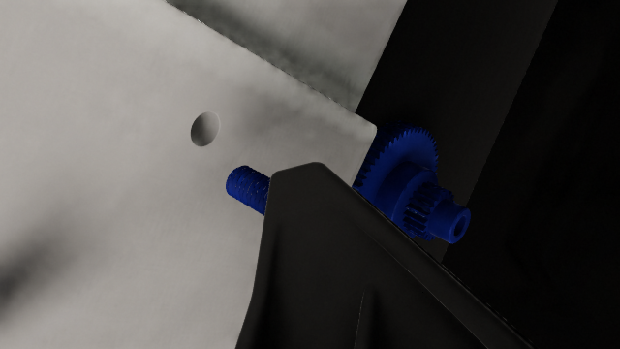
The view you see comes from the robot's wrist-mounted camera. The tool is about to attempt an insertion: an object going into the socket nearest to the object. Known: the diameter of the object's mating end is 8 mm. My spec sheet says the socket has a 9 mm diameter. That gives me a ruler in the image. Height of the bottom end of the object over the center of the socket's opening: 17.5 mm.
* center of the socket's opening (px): (205, 129)
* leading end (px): (238, 180)
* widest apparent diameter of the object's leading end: 35 px
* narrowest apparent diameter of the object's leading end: 23 px
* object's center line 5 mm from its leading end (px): (252, 188)
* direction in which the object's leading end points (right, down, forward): [-0.72, -0.37, 0.58]
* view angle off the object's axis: 49°
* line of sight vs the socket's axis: 44°
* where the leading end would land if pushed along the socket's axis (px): (192, 154)
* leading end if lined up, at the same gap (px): (252, 153)
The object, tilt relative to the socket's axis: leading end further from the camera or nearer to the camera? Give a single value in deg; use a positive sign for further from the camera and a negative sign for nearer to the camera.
0
